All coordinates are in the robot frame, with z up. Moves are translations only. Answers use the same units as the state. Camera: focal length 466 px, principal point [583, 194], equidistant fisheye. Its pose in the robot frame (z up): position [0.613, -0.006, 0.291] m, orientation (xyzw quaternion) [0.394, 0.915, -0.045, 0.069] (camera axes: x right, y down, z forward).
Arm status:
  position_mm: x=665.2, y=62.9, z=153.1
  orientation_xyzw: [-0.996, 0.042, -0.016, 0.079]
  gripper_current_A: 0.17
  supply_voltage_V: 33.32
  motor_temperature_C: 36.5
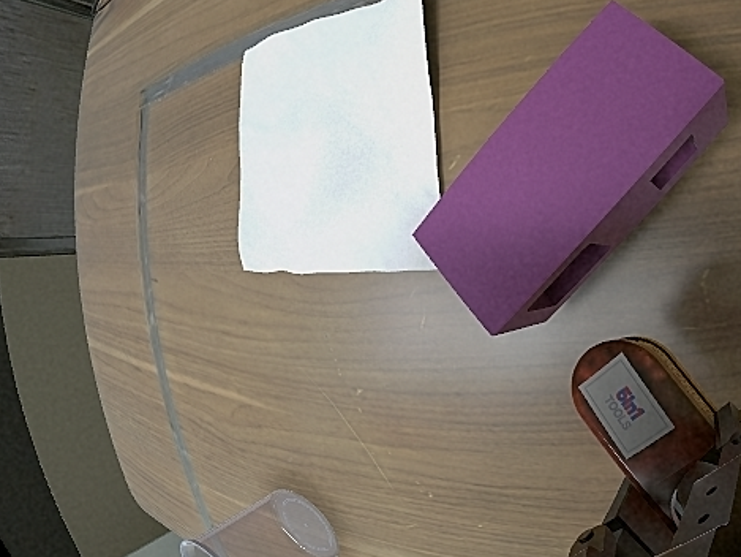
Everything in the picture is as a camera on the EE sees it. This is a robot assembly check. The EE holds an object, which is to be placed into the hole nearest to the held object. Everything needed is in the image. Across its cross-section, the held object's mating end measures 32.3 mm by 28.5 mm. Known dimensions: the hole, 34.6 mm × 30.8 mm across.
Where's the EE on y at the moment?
62.9
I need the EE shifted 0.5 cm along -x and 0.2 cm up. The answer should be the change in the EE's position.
x=-5.0, y=0.0, z=2.0
